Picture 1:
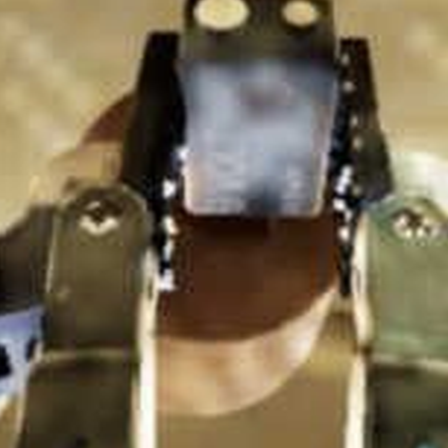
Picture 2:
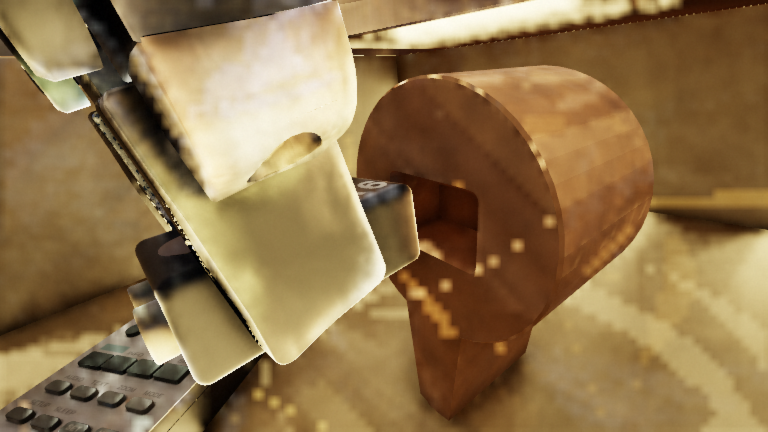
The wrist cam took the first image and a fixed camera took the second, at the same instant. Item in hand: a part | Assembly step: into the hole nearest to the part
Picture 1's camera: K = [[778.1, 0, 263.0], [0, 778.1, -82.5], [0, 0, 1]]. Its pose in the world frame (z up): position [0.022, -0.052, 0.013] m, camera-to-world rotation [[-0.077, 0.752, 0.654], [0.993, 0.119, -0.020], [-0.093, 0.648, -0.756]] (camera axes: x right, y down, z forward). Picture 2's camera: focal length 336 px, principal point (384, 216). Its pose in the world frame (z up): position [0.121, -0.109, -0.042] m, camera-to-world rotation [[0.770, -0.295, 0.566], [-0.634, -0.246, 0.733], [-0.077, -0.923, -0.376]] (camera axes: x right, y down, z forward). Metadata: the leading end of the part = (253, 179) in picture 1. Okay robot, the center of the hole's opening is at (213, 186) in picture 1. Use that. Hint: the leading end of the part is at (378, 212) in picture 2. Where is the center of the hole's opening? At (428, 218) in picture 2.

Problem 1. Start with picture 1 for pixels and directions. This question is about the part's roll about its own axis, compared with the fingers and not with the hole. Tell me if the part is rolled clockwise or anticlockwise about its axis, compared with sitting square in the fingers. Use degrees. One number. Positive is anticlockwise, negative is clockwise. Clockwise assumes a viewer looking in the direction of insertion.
0
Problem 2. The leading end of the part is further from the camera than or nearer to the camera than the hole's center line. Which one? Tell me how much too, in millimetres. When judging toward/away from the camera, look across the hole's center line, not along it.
nearer, 1.8 mm
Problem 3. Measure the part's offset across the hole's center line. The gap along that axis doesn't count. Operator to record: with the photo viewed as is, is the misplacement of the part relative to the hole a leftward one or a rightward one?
Rightward
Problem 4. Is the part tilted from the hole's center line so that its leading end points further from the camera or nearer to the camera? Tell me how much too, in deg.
nearer, 2°
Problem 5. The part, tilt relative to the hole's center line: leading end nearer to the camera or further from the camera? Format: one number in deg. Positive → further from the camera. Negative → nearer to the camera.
-2
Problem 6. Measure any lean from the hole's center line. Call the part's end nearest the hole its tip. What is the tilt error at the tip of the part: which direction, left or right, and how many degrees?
Right, 5°
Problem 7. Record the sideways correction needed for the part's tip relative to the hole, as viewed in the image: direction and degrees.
Left, 5°
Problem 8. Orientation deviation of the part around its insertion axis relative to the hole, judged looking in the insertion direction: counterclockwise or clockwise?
counterclockwise
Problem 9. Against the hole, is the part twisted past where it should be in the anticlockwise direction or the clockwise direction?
anticlockwise
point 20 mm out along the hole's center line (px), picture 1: (221, 132)
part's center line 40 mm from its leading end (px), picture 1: (259, 44)
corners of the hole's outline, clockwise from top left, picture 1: (157, 138), (282, 157), (274, 239), (138, 218)
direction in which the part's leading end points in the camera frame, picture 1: [-0.03, 0.78, 0.63]
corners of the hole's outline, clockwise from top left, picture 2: (388, 169), (479, 192), (475, 276), (393, 236)
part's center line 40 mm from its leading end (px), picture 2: (195, 293)
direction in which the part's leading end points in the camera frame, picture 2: [0.73, -0.34, 0.59]
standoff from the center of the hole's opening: 8.5 mm
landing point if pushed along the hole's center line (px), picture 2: (406, 202)
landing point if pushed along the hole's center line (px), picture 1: (249, 200)
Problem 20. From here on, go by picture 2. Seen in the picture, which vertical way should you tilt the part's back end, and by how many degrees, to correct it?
Up, 4°
